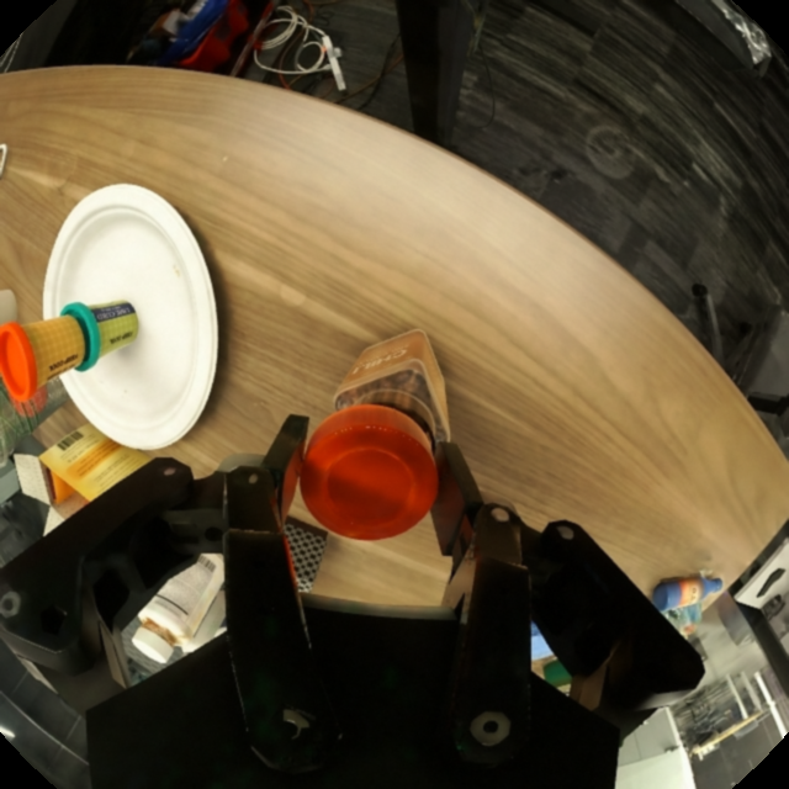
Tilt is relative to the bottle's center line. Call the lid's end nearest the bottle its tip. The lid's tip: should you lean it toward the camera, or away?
toward
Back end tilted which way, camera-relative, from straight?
Toward the camera.
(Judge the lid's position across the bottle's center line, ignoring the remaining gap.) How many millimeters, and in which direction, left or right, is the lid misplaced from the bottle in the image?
4.6 mm, left
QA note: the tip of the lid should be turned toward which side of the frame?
Right
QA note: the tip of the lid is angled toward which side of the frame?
Left
